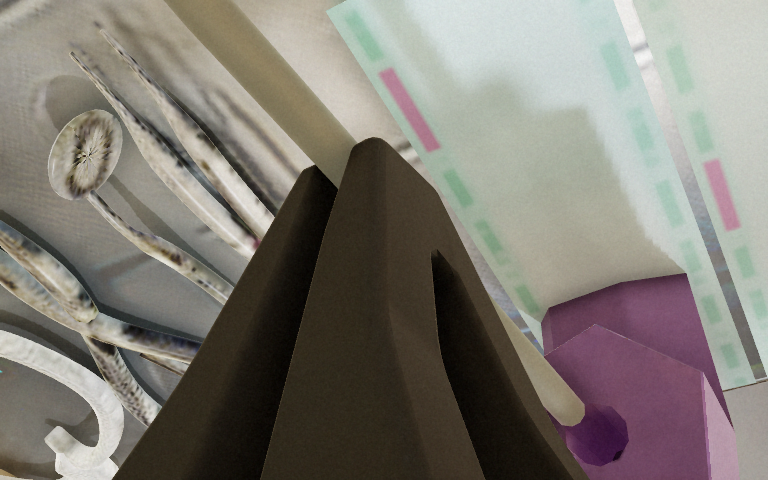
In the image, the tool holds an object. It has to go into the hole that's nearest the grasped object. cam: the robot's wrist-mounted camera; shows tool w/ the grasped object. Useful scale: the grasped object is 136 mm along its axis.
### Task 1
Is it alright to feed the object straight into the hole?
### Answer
Not yet. Swing the object's tail end 5° right and 11° down in the image, pivoting on its leading end. Then push it straight in.
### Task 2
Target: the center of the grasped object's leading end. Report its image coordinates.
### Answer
(572,413)
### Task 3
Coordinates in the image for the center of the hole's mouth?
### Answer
(596,434)
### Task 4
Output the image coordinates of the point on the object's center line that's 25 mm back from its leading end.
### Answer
(504,339)
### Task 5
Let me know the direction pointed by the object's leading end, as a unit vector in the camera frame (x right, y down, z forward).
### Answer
[0.55, 0.58, 0.60]
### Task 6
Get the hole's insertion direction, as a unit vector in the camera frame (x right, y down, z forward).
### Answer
[0.48, 0.46, 0.75]
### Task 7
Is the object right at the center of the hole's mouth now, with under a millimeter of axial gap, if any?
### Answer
No
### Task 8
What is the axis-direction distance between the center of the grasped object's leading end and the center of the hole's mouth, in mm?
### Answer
7
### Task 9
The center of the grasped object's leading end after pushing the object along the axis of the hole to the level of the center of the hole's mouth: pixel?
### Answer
(584,425)
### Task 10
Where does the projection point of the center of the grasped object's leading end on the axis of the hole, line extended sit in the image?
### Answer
(584,422)
